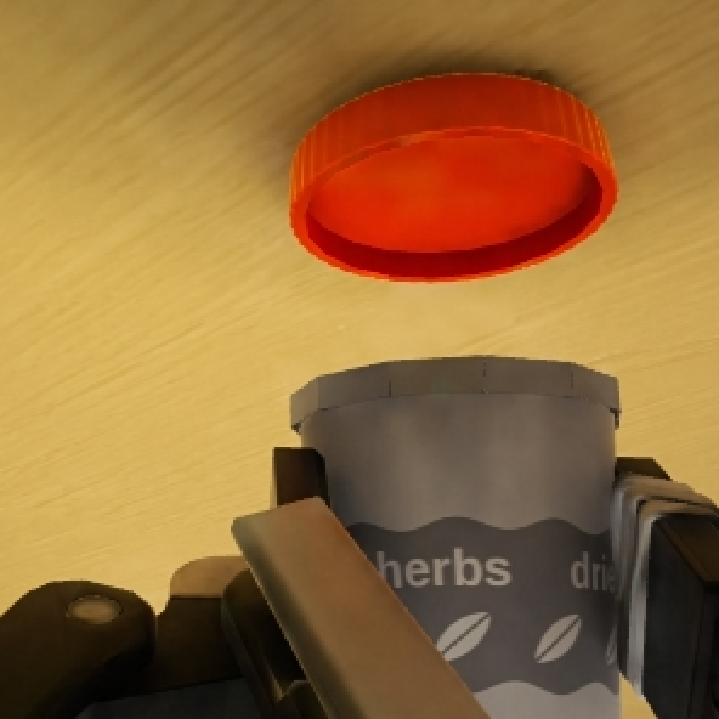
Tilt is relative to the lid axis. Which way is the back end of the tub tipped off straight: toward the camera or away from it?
The back end is tipped away from the camera.
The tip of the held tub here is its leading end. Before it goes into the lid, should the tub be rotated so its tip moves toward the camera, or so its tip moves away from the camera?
It should be rotated so its tip moves away from the camera.
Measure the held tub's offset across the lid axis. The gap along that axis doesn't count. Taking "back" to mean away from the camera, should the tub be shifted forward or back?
back
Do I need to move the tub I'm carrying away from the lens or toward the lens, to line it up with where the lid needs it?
I need to move it away from the lens.
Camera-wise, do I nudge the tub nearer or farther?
farther
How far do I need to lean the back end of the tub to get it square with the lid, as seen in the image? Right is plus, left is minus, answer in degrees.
2.0°
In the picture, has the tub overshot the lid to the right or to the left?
It has overshot to the left.
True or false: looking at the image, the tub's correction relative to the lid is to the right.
True
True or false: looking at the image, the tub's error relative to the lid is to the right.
False
